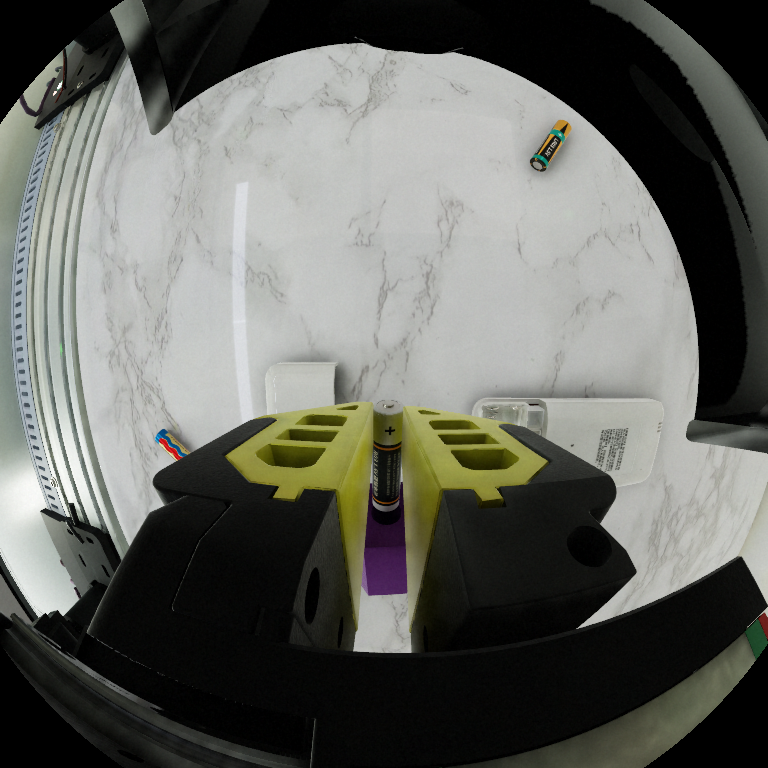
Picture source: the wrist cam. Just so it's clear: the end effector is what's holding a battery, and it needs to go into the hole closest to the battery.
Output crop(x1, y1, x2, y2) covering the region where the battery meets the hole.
crop(310, 430, 450, 570)
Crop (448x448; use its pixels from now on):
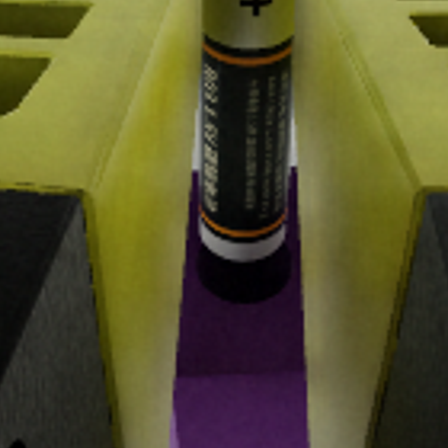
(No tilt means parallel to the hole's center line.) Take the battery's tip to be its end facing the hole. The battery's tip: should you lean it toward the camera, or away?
away
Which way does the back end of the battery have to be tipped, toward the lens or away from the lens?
Toward the lens
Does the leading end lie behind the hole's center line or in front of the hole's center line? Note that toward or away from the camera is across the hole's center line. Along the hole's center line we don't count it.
behind
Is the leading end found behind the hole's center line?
yes
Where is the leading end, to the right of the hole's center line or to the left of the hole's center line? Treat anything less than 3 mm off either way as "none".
none
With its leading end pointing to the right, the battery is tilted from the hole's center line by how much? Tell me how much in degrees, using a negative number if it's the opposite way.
-1
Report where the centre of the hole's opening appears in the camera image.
x=244, y=264
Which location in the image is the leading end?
x=242, y=233
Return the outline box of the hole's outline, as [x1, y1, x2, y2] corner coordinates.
[195, 226, 293, 303]
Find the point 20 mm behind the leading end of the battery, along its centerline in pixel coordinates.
x=246, y=109
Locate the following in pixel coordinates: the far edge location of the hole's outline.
x=245, y=226
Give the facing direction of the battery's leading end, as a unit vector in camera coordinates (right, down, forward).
[-0.02, 0.90, 0.44]
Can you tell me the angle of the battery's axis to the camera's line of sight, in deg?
42
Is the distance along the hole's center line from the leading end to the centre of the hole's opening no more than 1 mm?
yes
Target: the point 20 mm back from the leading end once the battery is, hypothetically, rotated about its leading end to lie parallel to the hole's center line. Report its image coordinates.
x=244, y=121
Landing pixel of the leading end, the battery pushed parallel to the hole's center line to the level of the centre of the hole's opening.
x=242, y=237
